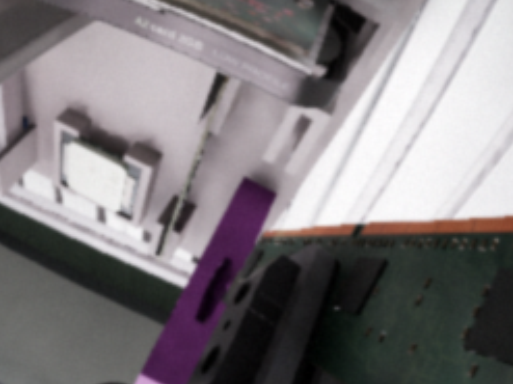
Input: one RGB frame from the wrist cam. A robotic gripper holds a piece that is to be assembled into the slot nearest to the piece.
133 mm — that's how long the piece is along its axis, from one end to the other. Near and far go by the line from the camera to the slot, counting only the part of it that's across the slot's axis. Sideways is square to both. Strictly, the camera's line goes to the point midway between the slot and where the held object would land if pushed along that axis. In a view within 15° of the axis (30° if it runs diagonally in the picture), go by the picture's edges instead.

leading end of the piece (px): (243, 266)
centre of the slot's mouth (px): (215, 288)
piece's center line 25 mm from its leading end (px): (263, 271)
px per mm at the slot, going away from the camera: 2.0
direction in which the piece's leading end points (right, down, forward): [-0.22, -0.01, 0.98]
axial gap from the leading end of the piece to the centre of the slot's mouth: 27 mm
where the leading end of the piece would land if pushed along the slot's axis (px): (222, 297)
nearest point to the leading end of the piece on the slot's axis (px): (236, 256)
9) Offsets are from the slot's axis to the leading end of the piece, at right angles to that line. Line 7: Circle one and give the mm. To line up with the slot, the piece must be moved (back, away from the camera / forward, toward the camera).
Back, away from the camera, 2 mm
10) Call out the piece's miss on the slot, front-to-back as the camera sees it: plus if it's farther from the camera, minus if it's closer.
-2 mm
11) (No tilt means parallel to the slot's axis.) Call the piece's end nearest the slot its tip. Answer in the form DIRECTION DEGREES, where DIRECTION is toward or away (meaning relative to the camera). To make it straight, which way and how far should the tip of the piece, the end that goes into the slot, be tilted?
toward 31
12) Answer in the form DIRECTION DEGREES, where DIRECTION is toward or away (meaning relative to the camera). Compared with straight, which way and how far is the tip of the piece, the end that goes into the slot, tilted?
away 31
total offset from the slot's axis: 5 mm
